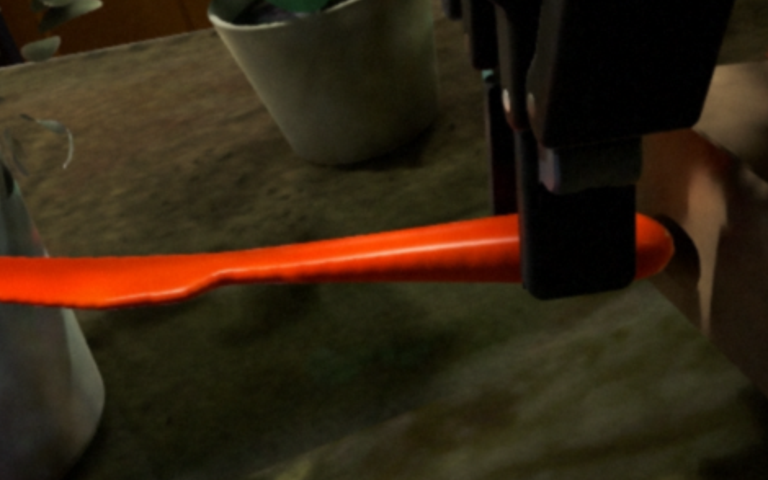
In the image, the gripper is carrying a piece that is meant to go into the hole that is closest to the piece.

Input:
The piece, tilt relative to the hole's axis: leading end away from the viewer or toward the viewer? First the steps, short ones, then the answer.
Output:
If it were straight, the piece would be seen about 64° from end-on
It's seen about 68° from end-on
Its rear end leans 68 - 64 = 4° away from the viewer, so its leading end points toward the viewer
Final answer: Toward

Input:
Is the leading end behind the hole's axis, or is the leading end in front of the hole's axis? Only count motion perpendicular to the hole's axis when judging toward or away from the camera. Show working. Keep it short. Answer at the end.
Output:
Leading end at [670, 241], hole at [674, 251]
Gap along the axis ≈ 1.9 mm
Pushed straight in, it lands at [679, 240]
Its miss has a component of 6.3 px toward the viewer
Scale that way ≈ 2.19 px/mm
Offset = 6.3 / 2.19 = 2.9 mm
Final answer: In front

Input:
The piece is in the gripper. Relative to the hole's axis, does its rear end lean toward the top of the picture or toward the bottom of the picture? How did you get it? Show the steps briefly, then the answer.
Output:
Leading end at [670, 241]
50 mm back along its center line: [437, 254]
If it were straight, that would be at [443, 271]
The difference has a component of 17.1 px toward the top of the picture
At about 4.85 px/mm, that's 17.1 / 4.85 = 3.5 mm
Its rear end leans asin(3.5 / 50) = 4° that way, so its leading end points toward the bottom of the picture
Final answer: Up

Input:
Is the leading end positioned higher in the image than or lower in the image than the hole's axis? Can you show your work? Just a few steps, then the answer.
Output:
Leading end at [670, 241], hole at [674, 251]
Gap along the axis ≈ 1.9 mm
Pushed straight in, it lands at [679, 240]
Its miss has a component of 9.6 px toward the top of the picture
Scale that way ≈ 4.74 px/mm
Offset = 9.6 / 4.74 = 2.0 mm
Final answer: Higher
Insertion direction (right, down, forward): [0.98, -0.11, 0.15]
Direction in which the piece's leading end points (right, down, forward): [1.00, -0.05, 0.08]
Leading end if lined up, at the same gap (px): [666, 252]
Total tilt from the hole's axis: 5 degrees
